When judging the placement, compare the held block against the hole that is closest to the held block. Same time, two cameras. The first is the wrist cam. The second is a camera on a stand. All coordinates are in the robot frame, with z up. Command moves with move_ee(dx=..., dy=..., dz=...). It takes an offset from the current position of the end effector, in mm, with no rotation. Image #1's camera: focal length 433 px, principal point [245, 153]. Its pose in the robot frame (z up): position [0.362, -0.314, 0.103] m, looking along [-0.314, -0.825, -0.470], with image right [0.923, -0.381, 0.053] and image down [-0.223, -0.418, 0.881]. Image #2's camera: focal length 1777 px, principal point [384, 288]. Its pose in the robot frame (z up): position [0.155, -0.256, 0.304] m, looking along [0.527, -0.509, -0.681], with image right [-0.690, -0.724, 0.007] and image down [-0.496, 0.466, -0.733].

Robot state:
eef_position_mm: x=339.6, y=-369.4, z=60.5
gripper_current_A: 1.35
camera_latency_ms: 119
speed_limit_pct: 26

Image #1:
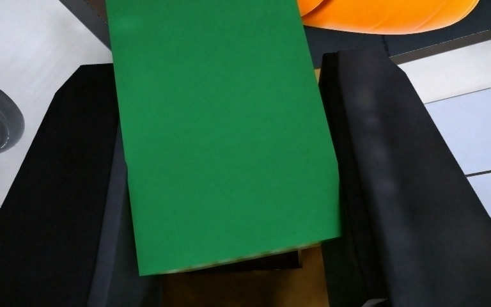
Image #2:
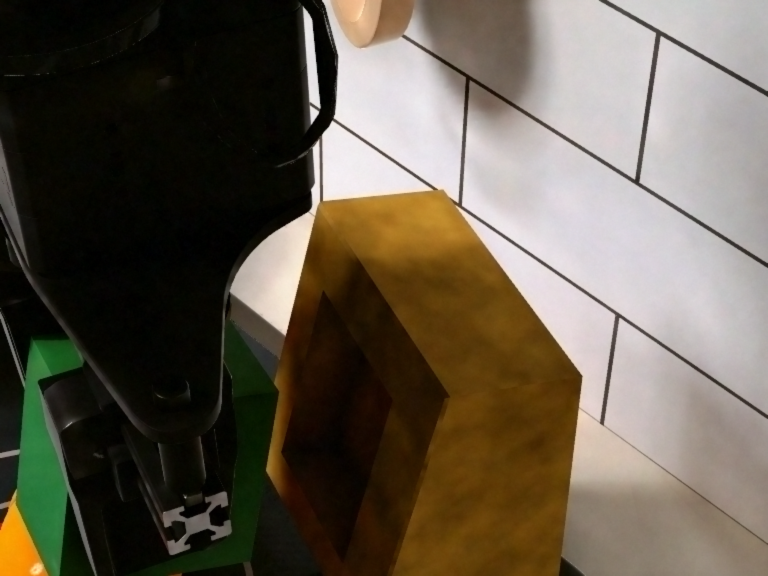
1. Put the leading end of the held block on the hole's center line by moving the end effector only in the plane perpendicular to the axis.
move_ee(dx=-1.7, dy=0.6, dz=-0.1)

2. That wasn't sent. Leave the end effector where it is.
move_ee(dx=0.0, dy=0.0, dz=0.0)
